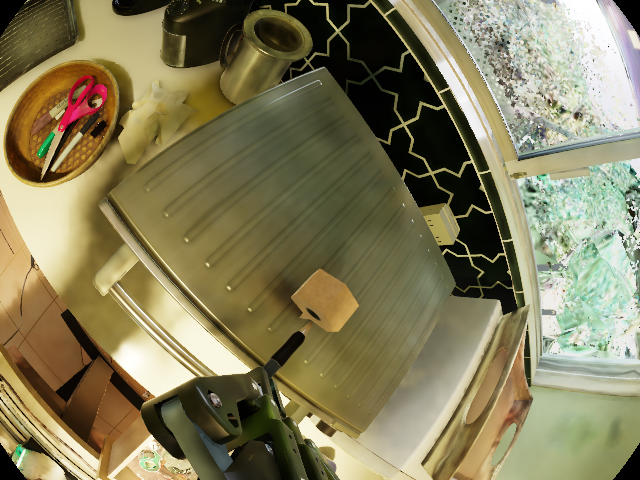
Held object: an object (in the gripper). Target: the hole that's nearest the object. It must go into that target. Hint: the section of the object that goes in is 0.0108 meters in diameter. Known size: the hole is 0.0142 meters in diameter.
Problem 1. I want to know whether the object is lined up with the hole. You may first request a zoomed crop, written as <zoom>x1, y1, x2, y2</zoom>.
<zoom>270, 280, 370, 380</zoom>
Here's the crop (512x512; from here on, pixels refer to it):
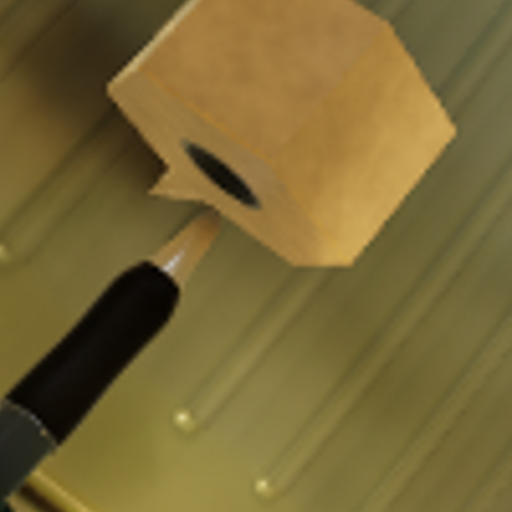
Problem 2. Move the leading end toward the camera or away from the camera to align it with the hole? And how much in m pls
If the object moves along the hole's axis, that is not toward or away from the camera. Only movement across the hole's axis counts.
Can't tell exactly from this view: probably between 0.0090 m toward and 0.0060 m away. I'd look again from closer, or from another side.
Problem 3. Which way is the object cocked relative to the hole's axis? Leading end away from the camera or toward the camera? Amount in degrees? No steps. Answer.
away, 20°
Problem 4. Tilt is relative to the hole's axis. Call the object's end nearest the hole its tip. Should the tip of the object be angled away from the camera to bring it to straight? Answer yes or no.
no
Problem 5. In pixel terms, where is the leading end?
[216, 215]
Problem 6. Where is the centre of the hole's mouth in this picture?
[220, 175]
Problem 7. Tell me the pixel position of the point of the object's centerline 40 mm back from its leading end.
[61, 388]
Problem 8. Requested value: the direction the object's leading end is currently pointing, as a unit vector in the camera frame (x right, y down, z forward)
[0.54, -0.45, 0.71]
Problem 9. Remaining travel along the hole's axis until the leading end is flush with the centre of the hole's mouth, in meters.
0.0049 m
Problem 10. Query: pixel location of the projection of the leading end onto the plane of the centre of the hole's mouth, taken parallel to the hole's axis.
[236, 193]
